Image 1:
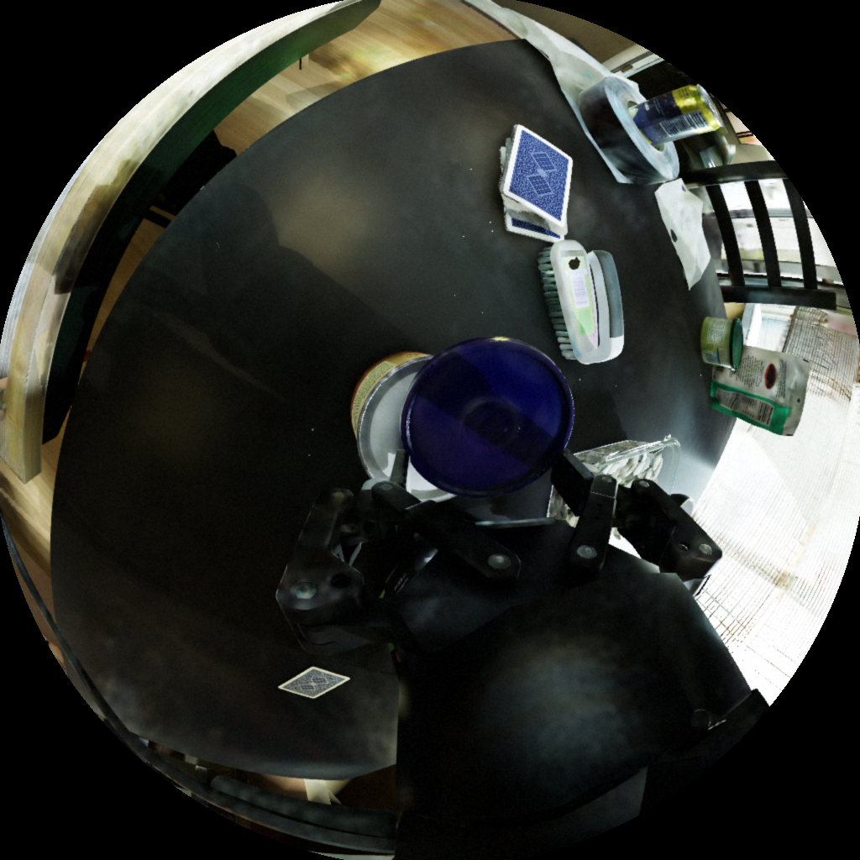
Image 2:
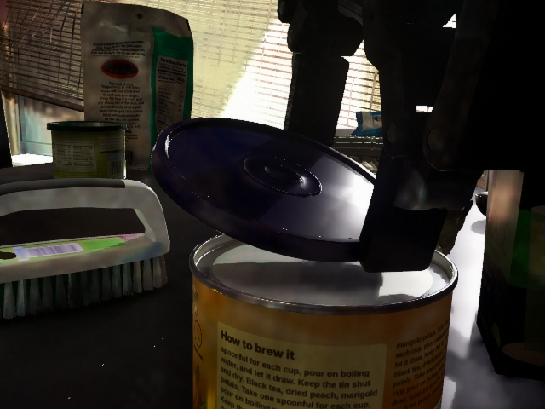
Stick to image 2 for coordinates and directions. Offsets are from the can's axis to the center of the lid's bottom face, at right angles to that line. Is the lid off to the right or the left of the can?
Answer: It's off to the left.
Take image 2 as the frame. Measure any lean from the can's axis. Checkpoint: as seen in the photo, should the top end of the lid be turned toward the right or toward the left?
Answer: left
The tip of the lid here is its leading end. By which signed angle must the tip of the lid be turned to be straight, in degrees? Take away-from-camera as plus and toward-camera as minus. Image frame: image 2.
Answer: -14°
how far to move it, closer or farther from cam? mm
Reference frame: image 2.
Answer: closer, 16.8 mm
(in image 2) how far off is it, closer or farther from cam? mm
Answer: farther, 16.8 mm
